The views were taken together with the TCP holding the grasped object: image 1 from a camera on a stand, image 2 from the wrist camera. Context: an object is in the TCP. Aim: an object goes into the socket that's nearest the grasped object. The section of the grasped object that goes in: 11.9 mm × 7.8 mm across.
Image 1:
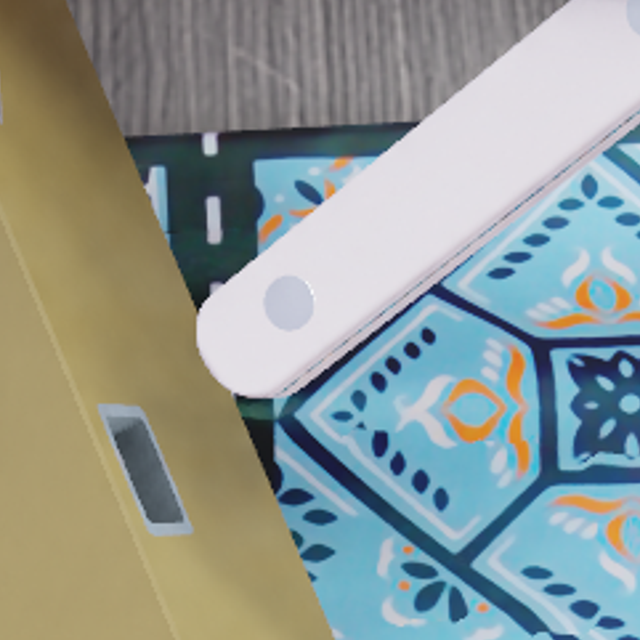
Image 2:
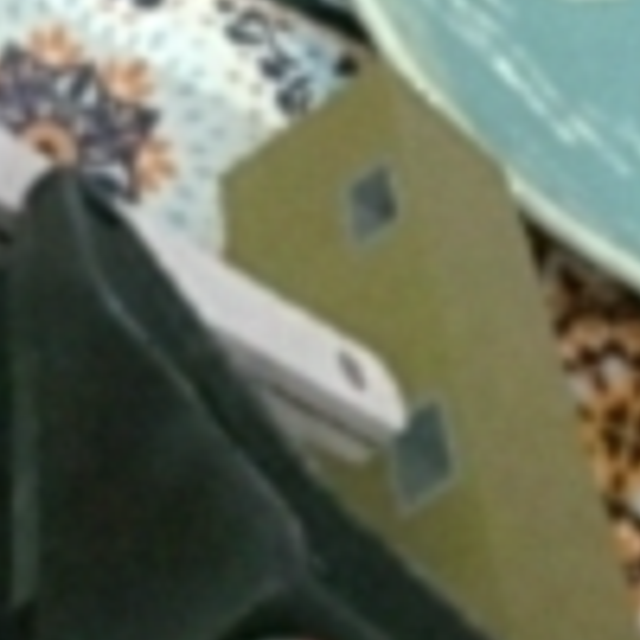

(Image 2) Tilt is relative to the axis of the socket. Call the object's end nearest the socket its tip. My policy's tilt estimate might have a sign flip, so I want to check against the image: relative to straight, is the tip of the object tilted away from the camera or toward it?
The tip is tilted away from the camera.
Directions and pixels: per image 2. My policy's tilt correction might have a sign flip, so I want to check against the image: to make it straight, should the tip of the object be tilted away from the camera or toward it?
The tip should be tilted toward the camera.
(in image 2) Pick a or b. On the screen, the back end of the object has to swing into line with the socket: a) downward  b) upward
b
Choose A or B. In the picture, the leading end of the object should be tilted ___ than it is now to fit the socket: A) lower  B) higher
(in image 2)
A
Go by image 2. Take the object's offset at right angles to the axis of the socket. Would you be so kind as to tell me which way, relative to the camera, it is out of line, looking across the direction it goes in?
Toward the camera
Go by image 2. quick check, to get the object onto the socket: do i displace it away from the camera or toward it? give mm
away from the camera, 5.7 mm
